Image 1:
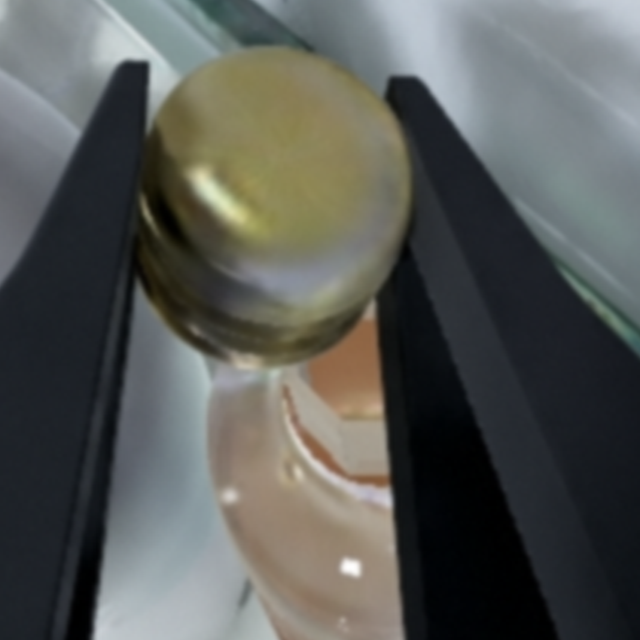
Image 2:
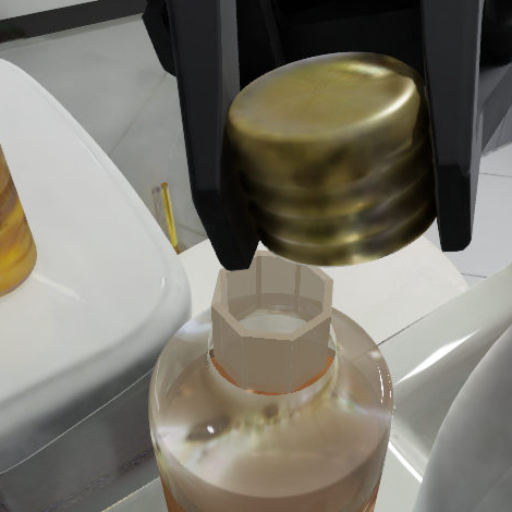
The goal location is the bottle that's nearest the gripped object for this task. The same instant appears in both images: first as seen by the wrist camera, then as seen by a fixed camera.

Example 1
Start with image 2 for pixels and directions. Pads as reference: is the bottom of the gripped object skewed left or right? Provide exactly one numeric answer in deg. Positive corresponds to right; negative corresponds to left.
1

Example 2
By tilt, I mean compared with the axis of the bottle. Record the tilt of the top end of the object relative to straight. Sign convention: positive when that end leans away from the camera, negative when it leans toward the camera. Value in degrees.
4°

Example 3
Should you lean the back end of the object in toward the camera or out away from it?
toward

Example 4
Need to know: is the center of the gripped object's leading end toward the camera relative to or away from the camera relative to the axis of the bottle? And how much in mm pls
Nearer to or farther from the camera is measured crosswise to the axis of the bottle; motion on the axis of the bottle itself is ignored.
toward, 2.8 mm

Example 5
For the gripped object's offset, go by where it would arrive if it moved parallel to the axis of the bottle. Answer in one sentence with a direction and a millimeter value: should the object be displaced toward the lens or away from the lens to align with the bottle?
It should be displaced 2.8 mm away from the lens.
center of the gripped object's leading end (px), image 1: [256, 236]
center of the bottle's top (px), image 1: [369, 340]
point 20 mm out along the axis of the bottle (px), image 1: [356, 263]
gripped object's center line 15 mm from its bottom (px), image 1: [275, 173]
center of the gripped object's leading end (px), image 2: [346, 206]
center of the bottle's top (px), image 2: [274, 292]
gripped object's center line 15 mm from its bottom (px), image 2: [327, 110]
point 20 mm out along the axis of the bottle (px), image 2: [276, 198]
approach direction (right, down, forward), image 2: [-0.06, 0.75, 0.66]
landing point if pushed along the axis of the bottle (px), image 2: [333, 309]
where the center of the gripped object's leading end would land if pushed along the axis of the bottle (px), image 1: [281, 321]

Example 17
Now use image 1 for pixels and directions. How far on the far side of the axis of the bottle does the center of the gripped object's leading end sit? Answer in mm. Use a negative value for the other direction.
4.4

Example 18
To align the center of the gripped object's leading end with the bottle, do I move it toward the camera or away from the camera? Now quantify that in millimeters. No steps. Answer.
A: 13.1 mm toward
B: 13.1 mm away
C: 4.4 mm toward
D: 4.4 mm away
C
